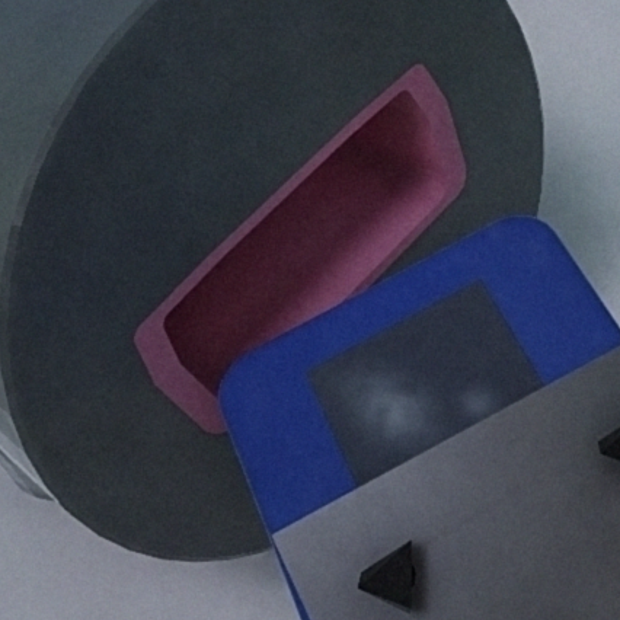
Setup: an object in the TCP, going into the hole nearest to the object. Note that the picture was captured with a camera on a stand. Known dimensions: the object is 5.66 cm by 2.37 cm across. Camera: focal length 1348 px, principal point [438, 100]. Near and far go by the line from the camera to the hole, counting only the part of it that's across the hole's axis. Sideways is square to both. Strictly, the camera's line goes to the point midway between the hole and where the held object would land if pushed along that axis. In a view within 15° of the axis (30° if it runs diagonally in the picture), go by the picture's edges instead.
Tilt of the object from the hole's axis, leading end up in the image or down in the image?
up
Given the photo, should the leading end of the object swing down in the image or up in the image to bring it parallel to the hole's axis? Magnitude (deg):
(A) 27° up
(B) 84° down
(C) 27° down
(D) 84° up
C
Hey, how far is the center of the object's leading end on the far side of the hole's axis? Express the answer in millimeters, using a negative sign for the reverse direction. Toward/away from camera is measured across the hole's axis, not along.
+2
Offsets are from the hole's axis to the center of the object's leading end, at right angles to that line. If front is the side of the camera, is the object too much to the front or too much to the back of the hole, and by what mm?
Too much to the back, 2 mm.
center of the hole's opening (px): [318, 247]
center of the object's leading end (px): [388, 316]
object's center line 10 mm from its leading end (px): [414, 365]
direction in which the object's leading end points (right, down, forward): [-0.41, -0.62, 0.67]
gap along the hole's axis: 18 mm
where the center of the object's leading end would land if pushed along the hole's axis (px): [314, 276]
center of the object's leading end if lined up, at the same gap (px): [393, 286]
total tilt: 27°
